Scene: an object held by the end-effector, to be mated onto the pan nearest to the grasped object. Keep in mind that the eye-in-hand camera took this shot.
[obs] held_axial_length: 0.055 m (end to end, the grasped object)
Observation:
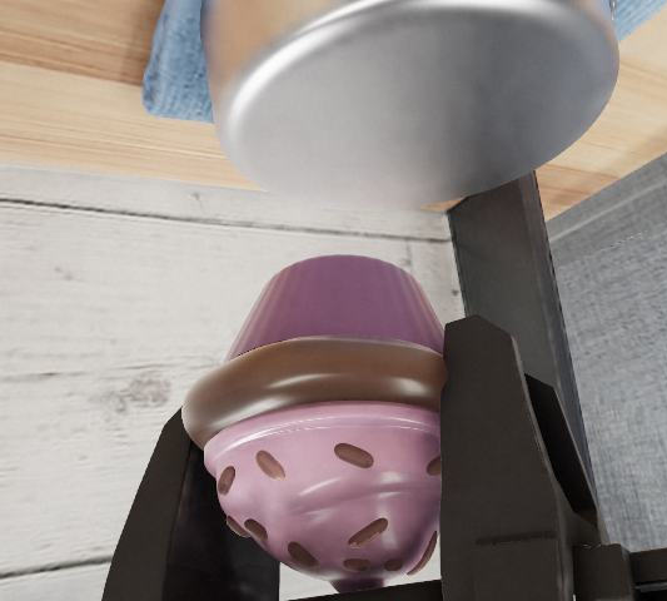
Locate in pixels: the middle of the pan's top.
(422, 136)
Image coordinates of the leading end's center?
(343, 293)
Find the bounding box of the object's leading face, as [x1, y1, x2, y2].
[262, 249, 423, 329]
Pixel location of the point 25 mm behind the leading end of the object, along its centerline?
(342, 418)
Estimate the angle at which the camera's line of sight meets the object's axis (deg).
59.7
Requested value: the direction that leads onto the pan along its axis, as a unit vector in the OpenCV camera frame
[-0.15, -0.95, 0.27]
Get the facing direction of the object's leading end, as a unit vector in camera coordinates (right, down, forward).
[-0.03, -0.87, 0.49]
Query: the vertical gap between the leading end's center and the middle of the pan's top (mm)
38.0
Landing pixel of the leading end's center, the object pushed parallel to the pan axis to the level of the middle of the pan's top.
(319, 118)
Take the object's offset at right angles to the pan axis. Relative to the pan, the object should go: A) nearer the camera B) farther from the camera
B
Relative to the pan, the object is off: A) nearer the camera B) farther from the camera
A
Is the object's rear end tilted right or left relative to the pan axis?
left
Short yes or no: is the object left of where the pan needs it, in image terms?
Yes
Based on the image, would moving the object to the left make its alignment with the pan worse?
Yes
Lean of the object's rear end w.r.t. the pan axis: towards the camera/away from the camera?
towards
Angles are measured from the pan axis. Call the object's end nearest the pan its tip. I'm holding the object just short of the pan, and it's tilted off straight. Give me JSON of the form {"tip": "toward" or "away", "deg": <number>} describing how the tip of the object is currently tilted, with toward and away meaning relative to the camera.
{"tip": "away", "deg": 14.4}
